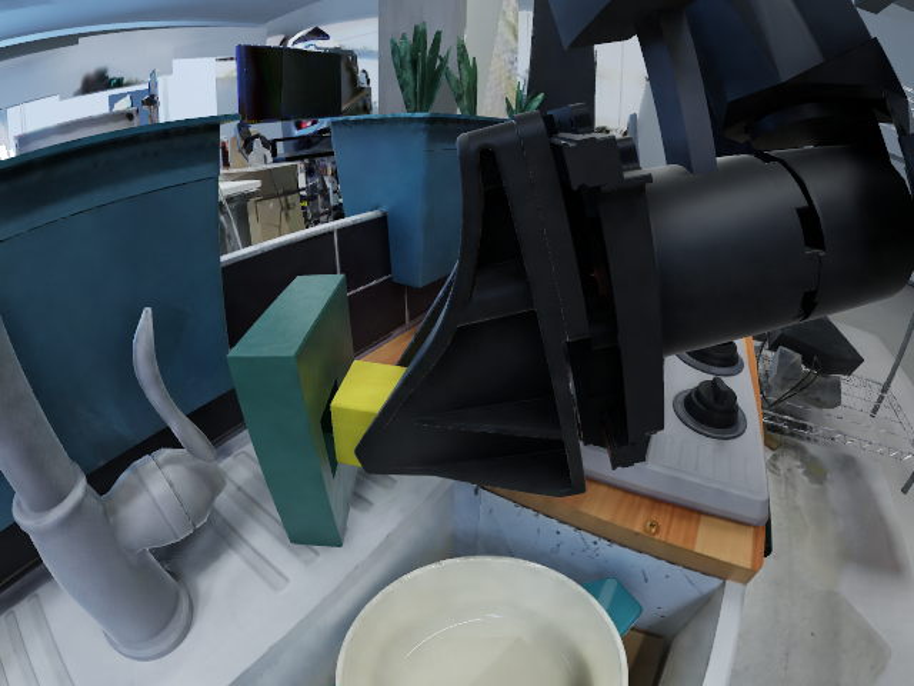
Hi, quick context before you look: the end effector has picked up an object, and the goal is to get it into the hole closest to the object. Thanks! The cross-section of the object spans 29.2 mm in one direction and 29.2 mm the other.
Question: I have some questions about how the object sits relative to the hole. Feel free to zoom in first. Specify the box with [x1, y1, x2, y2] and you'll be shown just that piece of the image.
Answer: [170, 300, 430, 560]
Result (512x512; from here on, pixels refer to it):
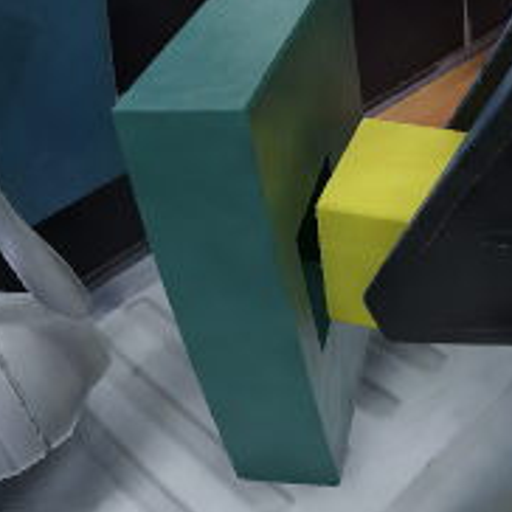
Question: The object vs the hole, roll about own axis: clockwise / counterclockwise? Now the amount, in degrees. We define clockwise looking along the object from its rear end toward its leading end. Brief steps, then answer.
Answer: Across its leading end, its midline runs from (340, 157) to (349, 271)
Matched to the hole, that would run from (341, 155) to (348, 273)
So it's rolled about 3° counterclockwise
Answer: 3° counterclockwise
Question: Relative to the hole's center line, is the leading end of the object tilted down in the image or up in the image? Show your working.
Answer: Leading end at (344, 217)
10 mm back along its center line: (393, 225)
If it were straight, that would be at (394, 217)
The difference has a component of 7.7 px down in the image
At about 5.11 px/mm, that's 7.7 / 5.11 = 1.5 mm
Its rear end leans asin(1.5 / 10) = 9° that way, so its leading end points up in the image
Answer: up
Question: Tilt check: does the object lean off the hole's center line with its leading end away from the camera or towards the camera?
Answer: away
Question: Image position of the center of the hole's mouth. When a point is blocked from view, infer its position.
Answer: (324, 251)
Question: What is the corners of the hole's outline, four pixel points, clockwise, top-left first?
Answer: (328, 152), (346, 262), (322, 354), (295, 238)
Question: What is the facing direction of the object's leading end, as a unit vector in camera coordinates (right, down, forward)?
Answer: [-0.99, -0.13, 0.03]
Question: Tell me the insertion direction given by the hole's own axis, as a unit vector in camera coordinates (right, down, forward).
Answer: [-1.00, 0.01, -0.04]
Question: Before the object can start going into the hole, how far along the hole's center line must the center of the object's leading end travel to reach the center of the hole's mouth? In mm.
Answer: 6.1 mm
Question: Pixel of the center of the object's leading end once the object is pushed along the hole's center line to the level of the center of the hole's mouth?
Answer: (314, 217)
